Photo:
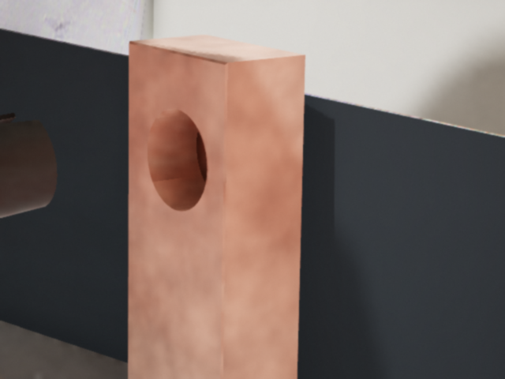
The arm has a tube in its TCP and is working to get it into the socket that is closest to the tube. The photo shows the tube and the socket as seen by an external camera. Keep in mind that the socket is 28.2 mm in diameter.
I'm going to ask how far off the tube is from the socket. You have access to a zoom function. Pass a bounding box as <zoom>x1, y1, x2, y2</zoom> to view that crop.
<zoom>0, 0, 290, 290</zoom>
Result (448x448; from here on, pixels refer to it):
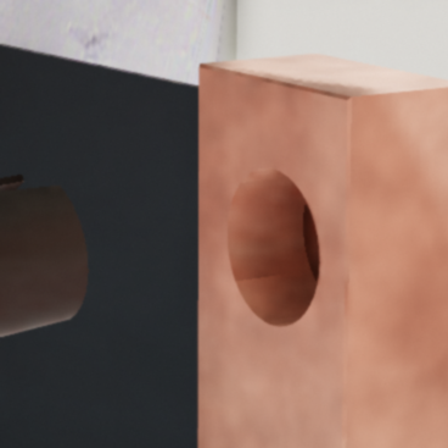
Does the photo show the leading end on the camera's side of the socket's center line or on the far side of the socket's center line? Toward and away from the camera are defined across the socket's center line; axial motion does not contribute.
far side
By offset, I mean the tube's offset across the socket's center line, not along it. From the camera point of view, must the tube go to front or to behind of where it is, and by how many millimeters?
To front, 6 mm
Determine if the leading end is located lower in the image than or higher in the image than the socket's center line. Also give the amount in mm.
5 mm higher
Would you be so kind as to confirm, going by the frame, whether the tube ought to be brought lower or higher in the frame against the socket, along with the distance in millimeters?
Lower, 5 mm
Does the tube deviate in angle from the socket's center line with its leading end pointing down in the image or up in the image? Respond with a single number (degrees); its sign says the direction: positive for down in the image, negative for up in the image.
-5
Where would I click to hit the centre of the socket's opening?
(272, 247)
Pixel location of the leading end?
(45, 246)
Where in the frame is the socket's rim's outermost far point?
(228, 253)
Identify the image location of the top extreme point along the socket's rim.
(261, 168)
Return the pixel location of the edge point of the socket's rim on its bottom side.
(283, 326)
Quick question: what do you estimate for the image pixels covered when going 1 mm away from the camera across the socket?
3.2
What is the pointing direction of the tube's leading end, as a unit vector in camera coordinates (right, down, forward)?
[0.77, -0.20, 0.60]
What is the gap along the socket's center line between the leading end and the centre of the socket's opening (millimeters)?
42
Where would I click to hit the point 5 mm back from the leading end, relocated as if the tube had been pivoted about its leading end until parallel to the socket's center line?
(20, 249)
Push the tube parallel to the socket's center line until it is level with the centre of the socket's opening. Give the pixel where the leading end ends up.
(248, 219)
